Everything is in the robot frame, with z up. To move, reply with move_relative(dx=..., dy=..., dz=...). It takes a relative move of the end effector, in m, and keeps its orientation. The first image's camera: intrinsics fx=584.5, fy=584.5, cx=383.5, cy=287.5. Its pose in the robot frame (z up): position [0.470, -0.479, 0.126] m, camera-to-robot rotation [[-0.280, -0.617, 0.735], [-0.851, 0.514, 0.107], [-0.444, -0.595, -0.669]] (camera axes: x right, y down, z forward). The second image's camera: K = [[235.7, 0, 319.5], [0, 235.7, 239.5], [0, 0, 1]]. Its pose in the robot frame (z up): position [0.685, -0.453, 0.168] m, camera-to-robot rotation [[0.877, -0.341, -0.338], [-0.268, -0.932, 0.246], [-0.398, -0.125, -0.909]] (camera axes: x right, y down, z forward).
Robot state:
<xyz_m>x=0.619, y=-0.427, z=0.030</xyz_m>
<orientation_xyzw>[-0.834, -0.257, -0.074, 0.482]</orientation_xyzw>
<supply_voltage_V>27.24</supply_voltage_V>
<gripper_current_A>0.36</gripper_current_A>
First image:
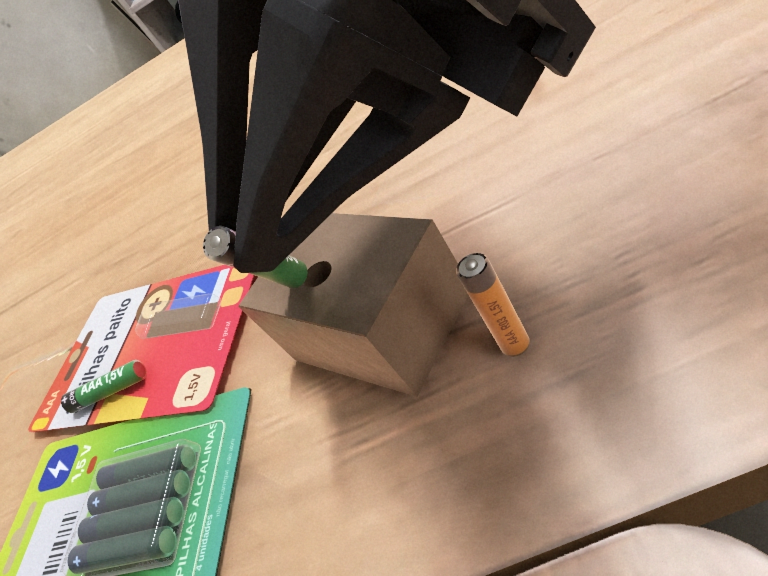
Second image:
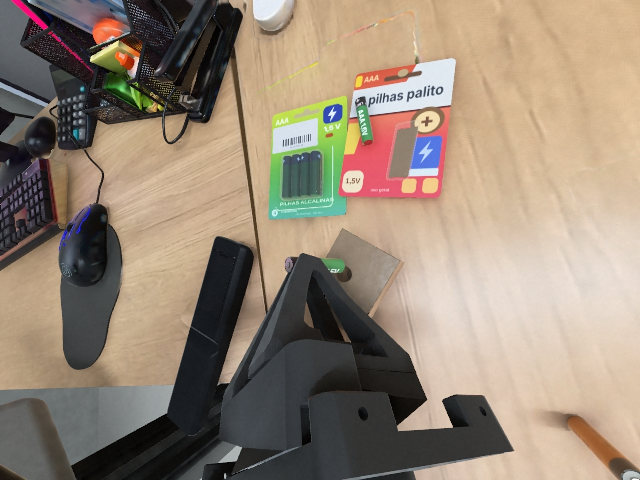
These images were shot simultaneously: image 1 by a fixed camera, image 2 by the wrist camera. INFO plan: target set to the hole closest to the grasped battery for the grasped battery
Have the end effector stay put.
move_relative(dx=0.000, dy=0.000, dz=0.000)
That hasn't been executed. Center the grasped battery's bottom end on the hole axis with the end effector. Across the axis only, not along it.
move_relative(dx=0.000, dy=-0.006, dz=0.000)
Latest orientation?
[-0.834, -0.257, -0.074, 0.482]
